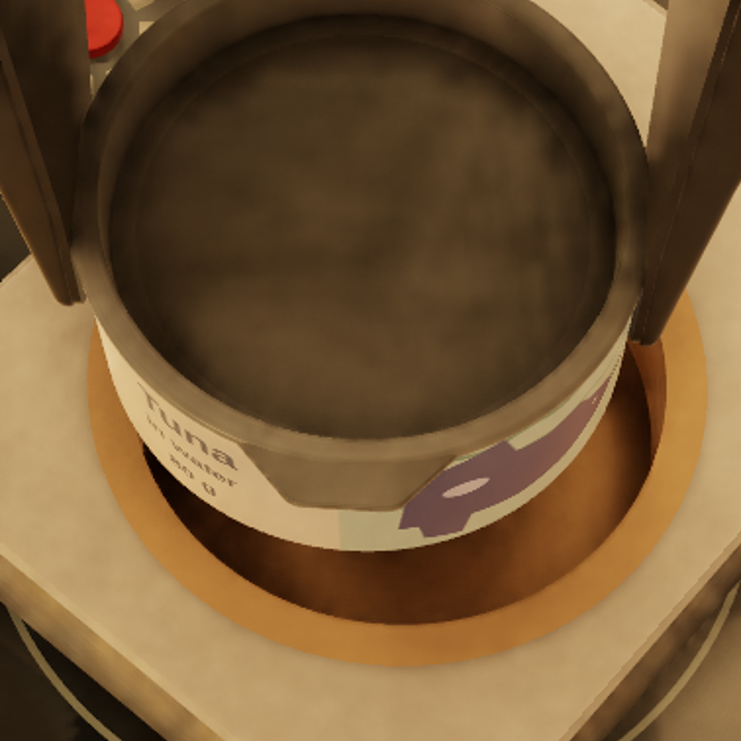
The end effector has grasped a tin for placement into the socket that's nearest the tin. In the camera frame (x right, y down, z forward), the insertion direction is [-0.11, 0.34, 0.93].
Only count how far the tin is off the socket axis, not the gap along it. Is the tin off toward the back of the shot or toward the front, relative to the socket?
Toward the back
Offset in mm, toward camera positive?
-4.8 mm
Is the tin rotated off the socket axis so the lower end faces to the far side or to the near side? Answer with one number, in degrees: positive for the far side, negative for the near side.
1.0
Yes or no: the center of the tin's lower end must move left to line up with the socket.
No
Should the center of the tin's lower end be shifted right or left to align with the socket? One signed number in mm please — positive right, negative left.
4.5
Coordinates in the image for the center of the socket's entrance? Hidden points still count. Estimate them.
(402, 373)
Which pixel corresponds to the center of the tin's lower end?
(367, 308)
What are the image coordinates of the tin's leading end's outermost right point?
(625, 315)
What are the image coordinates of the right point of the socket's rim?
(666, 380)
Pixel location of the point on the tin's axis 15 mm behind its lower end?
(366, 251)
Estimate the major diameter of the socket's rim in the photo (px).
536
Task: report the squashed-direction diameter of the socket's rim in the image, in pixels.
480
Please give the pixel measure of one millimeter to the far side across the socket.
7.1
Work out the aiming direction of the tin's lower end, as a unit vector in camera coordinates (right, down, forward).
[-0.10, 0.32, 0.94]
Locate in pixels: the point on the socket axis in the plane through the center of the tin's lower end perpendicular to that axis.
(402, 343)
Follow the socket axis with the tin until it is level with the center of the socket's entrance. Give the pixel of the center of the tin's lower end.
(367, 339)
